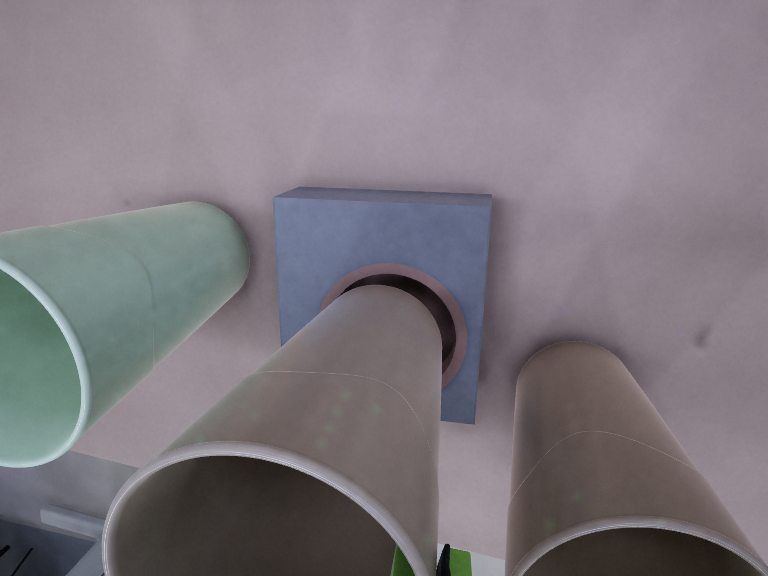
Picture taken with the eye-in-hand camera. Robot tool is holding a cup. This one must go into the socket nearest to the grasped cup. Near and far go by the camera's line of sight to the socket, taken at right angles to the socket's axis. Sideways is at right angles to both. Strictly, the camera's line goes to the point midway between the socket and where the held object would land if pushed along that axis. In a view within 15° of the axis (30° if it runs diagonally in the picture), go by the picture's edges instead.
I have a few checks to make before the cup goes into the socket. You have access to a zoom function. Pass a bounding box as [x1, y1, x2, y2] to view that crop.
[180, 146, 610, 576]
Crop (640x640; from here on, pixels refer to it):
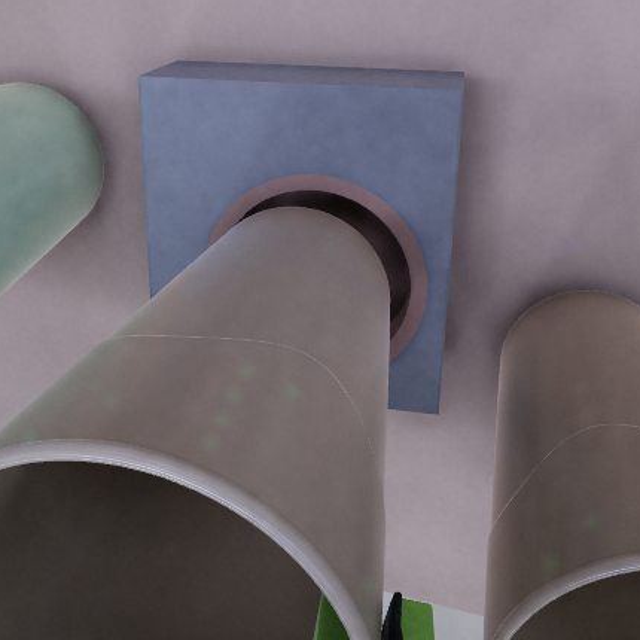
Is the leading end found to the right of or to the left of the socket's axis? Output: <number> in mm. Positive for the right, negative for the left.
-3
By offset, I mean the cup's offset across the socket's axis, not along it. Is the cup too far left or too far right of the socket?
left
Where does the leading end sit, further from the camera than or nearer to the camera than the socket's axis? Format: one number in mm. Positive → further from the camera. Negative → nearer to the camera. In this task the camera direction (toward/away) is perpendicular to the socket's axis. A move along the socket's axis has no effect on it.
3
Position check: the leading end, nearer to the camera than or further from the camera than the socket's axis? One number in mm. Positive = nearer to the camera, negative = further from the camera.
-3
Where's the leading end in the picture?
(298, 292)
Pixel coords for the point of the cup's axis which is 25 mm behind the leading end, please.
(283, 323)
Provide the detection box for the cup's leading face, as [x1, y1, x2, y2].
[210, 205, 390, 373]
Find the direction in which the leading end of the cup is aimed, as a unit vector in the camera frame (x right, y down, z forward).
[0.19, -0.31, 0.93]
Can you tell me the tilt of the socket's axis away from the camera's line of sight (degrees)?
26
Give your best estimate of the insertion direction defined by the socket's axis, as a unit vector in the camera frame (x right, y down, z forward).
[0.19, -0.32, 0.93]
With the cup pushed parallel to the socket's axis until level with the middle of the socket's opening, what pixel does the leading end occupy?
(301, 286)
